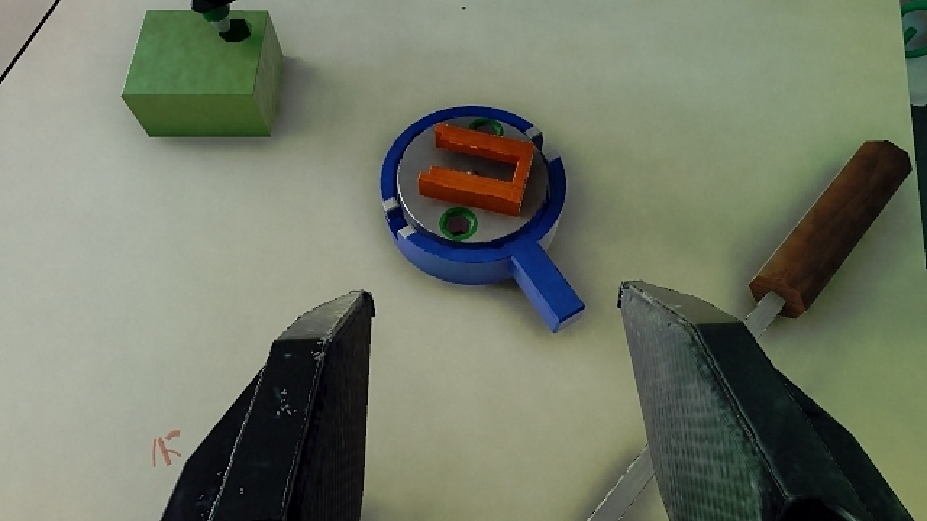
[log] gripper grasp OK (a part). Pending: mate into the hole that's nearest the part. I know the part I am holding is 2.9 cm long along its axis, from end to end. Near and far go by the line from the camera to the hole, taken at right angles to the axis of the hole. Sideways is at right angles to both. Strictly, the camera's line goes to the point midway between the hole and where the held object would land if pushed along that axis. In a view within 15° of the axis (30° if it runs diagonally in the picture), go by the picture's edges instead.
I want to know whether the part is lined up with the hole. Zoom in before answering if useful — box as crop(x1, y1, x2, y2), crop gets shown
crop(170, 0, 320, 150)
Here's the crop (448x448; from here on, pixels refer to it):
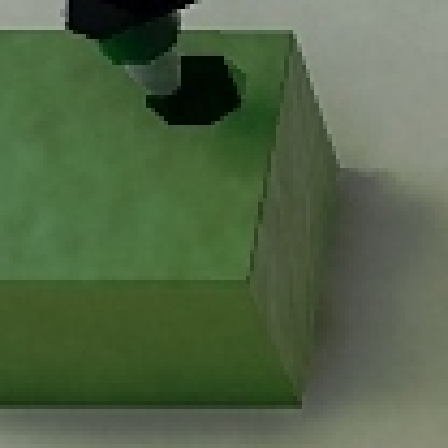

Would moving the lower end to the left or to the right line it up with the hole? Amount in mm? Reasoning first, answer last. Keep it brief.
Lower end at (164, 84), hole at (196, 90)
Gap along the axis ≈ 3.0 mm
Pushed straight in, it lands at (171, 101)
Its miss has a component of 27.8 px to the left
Scale that way ≈ 7.38 px/mm
Offset = 27.8 / 7.38 = 3.8 mm
Answer: right, 3.8 mm

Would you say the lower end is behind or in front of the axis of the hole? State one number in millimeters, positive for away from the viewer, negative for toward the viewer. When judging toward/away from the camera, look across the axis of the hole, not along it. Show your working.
Lower end at (164, 84), hole at (196, 90)
Gap along the axis ≈ 3.0 mm
Pushed straight in, it lands at (171, 101)
Its miss has a component of 3.0 px toward the viewer
Scale that way ≈ 5.26 px/mm
Offset = 3.0 / 5.26 = 0.6 mm
Answer: -0.6

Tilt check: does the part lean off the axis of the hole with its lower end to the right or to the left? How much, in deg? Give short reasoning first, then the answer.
Lower end at (164, 84)
10 mm back along its center line: (136, 28)
If it were straight, that would be at (139, 26)
The difference has a component of 3.4 px to the left
At about 7.76 px/mm, that's 3.4 / 7.76 = 0.4 mm
Its top leans asin(0.4 / 10) = 2° that way, so its lower end points to the right
Answer: right, 2 degrees

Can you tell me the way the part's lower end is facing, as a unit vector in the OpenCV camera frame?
[0.03, 0.41, 0.91]
